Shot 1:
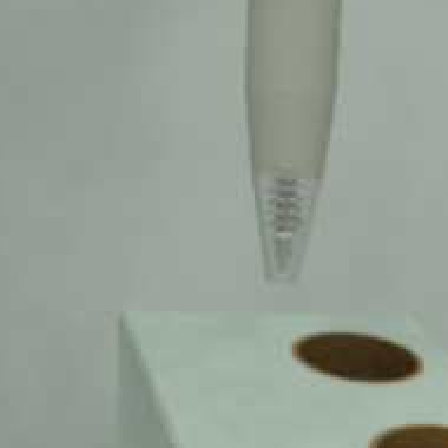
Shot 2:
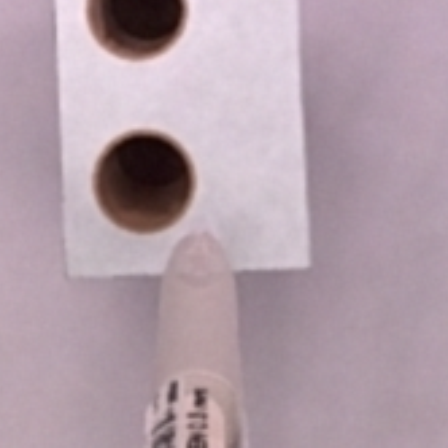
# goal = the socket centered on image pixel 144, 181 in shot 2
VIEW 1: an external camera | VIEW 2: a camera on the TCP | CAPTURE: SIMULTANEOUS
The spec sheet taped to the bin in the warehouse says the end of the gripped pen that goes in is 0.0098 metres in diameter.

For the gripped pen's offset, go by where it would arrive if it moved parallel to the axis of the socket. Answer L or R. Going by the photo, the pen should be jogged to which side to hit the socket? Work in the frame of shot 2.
L

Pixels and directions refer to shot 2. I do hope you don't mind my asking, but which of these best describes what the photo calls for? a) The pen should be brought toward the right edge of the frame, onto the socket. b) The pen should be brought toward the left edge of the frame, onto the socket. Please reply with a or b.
b

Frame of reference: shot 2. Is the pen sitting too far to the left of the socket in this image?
No

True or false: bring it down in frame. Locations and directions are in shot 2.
False

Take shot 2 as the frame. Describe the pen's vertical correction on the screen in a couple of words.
Move it up

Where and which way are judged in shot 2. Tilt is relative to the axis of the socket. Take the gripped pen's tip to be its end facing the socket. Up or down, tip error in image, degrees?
Up 10°

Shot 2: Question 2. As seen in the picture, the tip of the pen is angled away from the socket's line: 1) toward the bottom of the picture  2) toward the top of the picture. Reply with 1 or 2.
2

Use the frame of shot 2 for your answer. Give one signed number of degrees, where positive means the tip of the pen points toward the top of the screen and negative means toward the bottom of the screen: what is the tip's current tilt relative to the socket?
10
